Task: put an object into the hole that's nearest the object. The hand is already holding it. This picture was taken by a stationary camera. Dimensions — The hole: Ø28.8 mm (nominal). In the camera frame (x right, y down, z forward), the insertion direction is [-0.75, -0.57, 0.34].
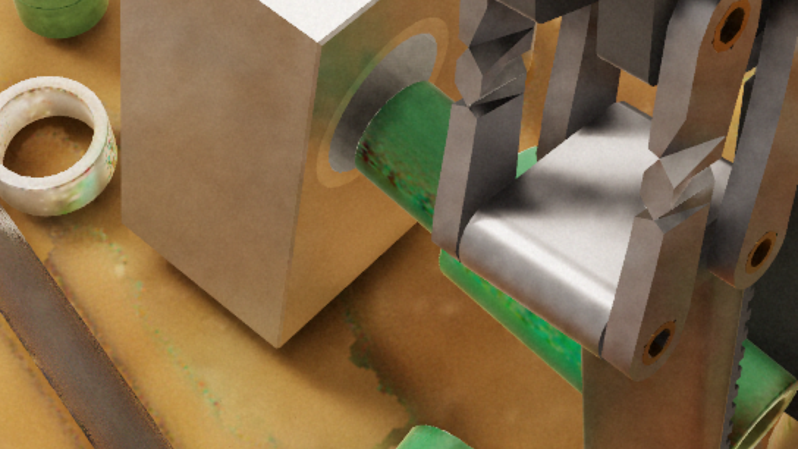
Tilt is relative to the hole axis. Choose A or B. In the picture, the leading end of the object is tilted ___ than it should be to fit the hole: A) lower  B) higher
B

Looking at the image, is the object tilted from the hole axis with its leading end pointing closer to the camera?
No

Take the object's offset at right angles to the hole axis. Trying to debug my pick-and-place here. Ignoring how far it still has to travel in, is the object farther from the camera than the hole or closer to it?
Farther

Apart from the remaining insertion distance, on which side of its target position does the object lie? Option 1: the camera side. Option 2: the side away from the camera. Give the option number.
2

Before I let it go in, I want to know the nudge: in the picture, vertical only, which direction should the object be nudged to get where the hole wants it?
Up

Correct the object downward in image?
No

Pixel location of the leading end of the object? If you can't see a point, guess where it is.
(394, 126)

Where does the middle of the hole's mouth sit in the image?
(383, 103)

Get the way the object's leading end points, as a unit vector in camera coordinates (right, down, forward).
[-0.69, -0.60, 0.40]

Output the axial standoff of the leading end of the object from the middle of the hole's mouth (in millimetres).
3
